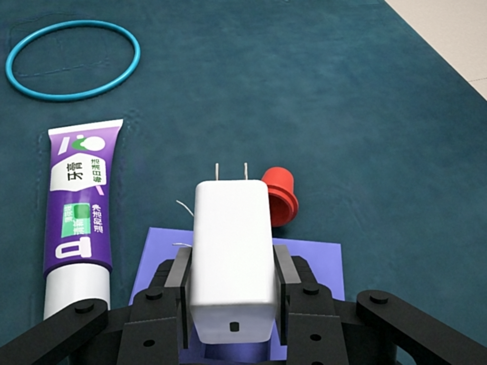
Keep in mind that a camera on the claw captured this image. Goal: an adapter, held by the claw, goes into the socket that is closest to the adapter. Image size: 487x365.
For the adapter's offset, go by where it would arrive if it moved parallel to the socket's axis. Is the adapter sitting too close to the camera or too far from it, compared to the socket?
Too far
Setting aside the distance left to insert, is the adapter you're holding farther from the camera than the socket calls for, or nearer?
Farther
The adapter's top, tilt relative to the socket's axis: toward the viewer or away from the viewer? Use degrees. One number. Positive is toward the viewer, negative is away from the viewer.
0
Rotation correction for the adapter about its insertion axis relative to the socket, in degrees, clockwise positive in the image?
+7
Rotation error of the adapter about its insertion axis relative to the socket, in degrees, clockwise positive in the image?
-7
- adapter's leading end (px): (234, 286)
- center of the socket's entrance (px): (240, 302)
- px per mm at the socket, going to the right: 2.1
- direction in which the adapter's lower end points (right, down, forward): [-0.01, 0.60, 0.80]
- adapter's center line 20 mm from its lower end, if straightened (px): (234, 269)
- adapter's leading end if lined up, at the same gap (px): (240, 294)
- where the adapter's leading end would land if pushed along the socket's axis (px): (234, 295)
